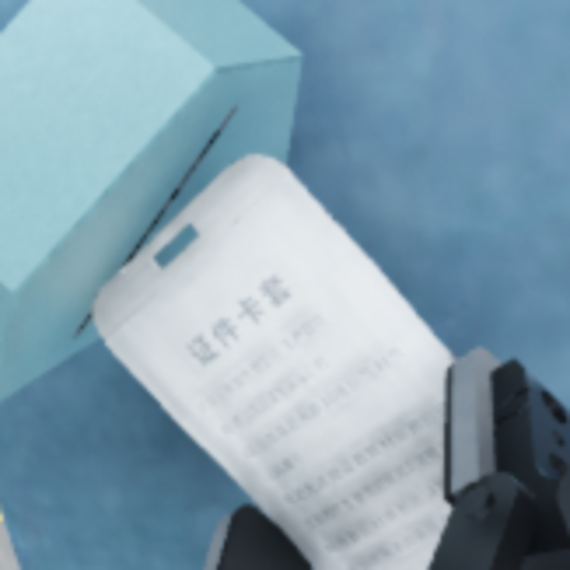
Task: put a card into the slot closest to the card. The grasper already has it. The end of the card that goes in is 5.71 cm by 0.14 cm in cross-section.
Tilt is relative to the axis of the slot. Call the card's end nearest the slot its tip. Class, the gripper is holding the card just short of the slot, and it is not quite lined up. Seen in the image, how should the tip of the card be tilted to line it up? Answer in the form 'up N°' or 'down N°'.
down 6°

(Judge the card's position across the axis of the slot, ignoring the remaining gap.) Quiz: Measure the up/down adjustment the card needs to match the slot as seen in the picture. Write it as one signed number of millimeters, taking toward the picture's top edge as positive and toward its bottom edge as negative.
-2 mm

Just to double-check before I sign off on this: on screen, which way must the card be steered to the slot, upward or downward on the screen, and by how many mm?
Downward, 2 mm

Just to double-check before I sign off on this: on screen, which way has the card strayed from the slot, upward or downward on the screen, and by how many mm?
Upward, 2 mm

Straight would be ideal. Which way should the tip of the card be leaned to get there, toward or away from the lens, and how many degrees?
Away from the lens, 9°

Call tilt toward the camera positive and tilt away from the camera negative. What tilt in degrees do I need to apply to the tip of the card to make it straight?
-9°

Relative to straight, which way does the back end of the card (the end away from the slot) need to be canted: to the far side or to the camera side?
Camera side
